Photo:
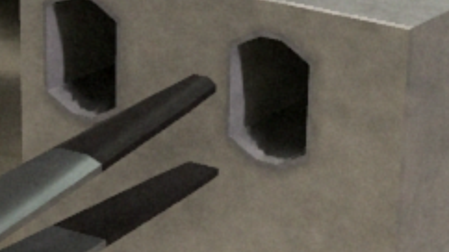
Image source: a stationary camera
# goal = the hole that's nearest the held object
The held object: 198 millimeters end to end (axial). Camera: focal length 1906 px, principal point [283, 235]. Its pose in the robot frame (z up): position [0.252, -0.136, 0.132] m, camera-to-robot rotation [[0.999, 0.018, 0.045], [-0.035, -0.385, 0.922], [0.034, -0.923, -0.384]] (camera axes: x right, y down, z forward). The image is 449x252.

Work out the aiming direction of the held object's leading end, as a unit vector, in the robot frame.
[0.56, 0.83, 0.06]
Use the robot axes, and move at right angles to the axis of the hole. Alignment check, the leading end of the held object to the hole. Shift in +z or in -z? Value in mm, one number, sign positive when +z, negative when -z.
1
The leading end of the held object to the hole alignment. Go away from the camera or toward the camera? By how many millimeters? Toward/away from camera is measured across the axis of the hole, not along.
Toward, 3 mm
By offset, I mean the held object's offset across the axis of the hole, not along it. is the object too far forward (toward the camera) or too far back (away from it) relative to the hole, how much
too far back, 3 mm
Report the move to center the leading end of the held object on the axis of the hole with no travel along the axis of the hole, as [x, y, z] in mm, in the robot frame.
[2.1, -1.4, 0.8]
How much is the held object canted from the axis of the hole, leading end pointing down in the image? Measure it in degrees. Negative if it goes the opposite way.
-3
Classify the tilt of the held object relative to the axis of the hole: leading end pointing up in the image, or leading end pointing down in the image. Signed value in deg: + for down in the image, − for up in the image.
-3
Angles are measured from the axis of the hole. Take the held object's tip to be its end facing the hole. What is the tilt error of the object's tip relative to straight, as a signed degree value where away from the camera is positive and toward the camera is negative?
-2°
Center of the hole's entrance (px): [268, 100]
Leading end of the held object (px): [202, 126]
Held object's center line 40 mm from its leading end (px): [29, 226]
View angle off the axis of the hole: 36°
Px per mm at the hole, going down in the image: 6.6
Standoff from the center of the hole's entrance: 14 mm
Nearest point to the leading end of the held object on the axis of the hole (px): [217, 125]
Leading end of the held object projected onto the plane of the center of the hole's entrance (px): [253, 102]
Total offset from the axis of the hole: 3 mm
